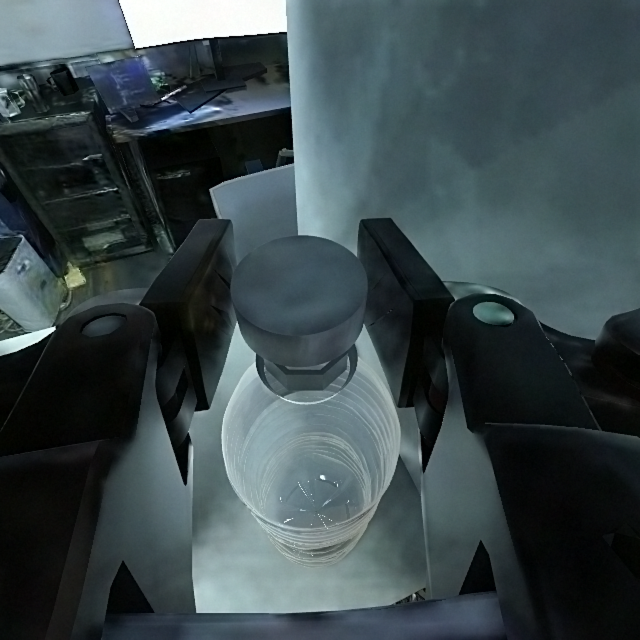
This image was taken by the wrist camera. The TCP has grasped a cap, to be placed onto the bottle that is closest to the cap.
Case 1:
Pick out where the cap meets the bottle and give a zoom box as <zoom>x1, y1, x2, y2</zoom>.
<zoom>220, 230, 420, 430</zoom>
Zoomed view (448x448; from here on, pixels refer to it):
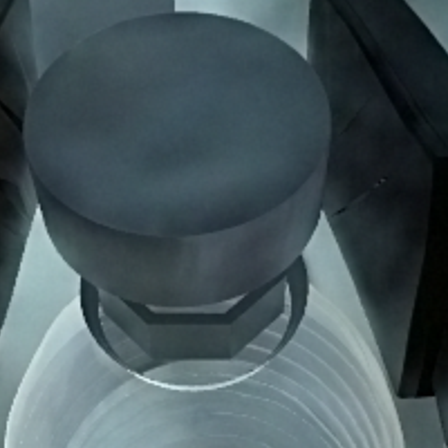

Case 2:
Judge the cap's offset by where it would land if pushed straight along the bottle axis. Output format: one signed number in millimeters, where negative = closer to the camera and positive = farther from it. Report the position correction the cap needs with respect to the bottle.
1.9

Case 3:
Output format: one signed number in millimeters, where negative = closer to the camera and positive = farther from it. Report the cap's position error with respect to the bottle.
-1.9

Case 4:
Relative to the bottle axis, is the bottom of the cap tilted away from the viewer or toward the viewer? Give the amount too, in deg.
1 degree away
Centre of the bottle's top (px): (191, 242)
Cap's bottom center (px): (182, 187)
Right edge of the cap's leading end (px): (321, 179)
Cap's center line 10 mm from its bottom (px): (177, 118)
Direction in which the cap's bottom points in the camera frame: [0.01, 0.61, 0.79]
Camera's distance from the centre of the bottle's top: 9.5 cm

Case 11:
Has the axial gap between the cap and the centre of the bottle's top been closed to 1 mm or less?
No
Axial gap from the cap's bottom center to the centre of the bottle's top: 12.0 mm
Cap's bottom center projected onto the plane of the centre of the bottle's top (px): (187, 256)
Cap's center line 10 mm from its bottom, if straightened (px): (178, 117)
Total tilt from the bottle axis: 1 degree
